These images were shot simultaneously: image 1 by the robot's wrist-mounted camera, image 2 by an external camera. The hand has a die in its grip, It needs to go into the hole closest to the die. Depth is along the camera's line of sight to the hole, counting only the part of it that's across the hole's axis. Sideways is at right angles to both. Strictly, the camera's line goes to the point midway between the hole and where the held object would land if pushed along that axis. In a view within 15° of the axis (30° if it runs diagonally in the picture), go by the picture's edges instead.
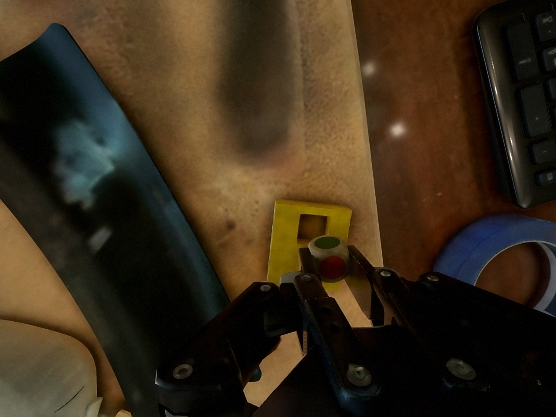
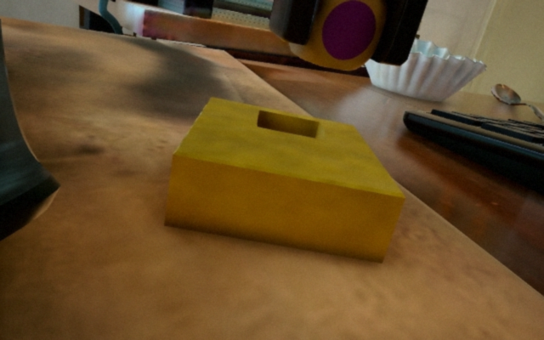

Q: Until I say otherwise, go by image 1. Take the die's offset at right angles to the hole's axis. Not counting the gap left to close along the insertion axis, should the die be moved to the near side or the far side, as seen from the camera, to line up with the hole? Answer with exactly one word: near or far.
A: near
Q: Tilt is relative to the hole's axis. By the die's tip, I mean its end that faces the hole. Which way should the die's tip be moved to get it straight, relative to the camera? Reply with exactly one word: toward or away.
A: away
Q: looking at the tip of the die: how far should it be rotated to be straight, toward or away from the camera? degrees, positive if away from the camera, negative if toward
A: +7°
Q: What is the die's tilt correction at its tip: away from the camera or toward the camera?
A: The tip needs 7° away from the camera.
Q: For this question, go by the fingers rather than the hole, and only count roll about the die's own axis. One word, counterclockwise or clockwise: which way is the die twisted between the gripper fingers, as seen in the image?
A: counterclockwise
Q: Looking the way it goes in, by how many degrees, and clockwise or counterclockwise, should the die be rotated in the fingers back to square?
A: It should be rotated 6° clockwise back to square.
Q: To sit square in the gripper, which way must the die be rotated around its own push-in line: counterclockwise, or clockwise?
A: It must be rotated clockwise, by 6 degrees.
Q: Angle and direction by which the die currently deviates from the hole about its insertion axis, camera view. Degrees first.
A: 15° counterclockwise
